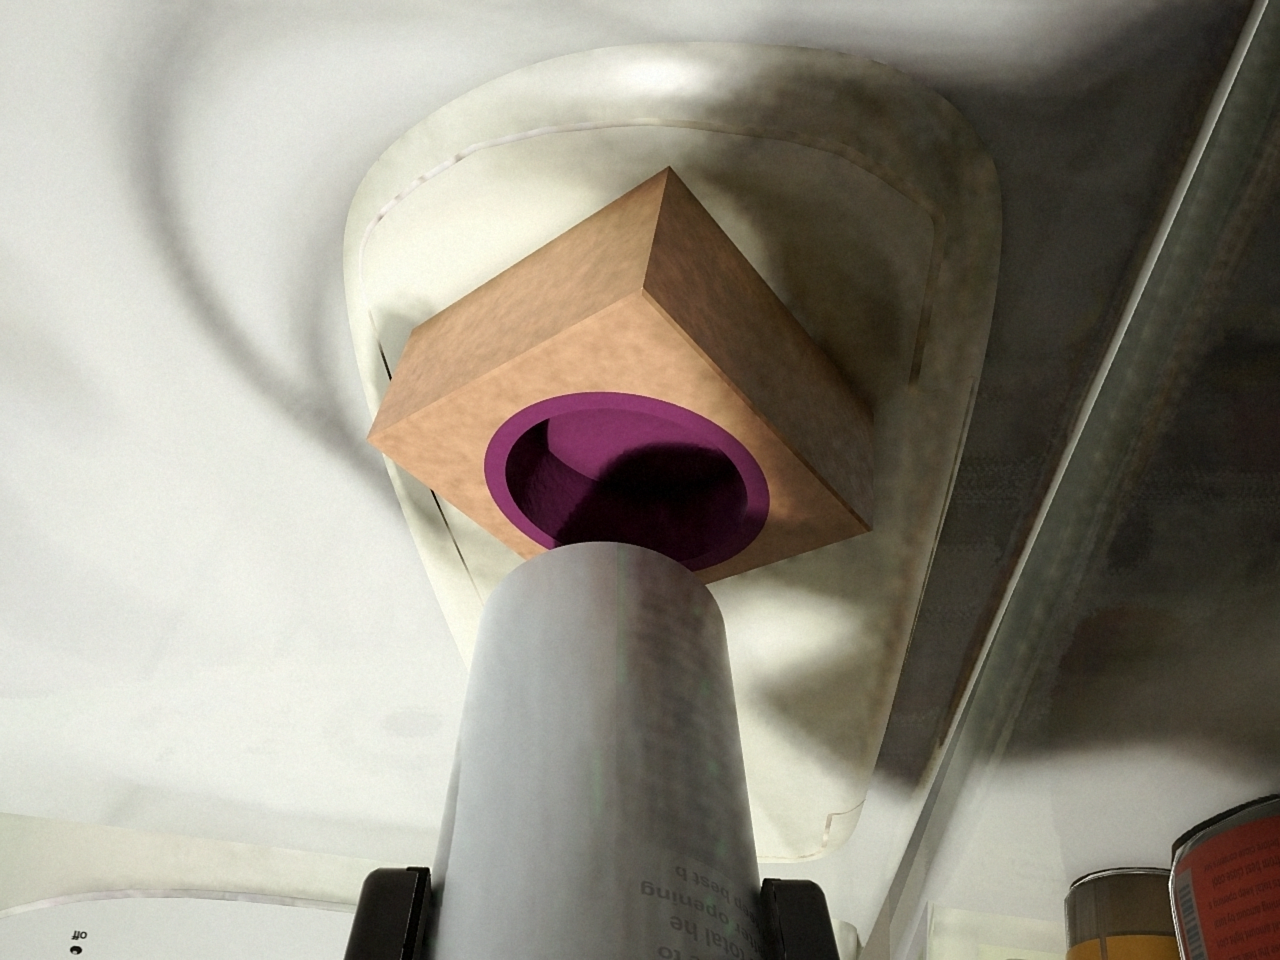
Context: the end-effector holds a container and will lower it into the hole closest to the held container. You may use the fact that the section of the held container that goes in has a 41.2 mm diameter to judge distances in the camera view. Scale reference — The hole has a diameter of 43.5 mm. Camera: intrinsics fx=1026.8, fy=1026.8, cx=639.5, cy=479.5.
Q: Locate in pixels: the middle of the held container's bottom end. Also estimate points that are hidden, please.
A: [602, 643]

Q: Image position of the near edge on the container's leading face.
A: [616, 541]

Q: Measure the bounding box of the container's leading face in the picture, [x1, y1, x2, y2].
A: [478, 540, 725, 733]

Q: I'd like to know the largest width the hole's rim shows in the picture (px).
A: 245

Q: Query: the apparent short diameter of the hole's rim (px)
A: 150

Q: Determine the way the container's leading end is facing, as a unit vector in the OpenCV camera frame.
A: [-0.02, -0.51, 0.86]

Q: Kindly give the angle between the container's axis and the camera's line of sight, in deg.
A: 39.8

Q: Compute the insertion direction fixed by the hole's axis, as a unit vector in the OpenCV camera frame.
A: [0.14, -0.77, 0.63]

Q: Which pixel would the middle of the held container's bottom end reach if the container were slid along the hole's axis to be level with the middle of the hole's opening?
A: [626, 514]

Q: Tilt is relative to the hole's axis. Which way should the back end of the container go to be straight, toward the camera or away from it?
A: Away from the camera, by 21.1°.

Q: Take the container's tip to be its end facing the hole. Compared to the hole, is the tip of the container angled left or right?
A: Left.

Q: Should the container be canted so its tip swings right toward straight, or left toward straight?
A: Right

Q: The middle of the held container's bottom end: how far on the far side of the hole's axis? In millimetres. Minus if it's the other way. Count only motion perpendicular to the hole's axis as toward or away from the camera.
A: 6.2

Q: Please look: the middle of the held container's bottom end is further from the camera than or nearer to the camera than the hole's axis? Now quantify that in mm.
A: 6.2 mm further

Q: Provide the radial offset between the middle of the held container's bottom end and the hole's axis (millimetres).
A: 6.3
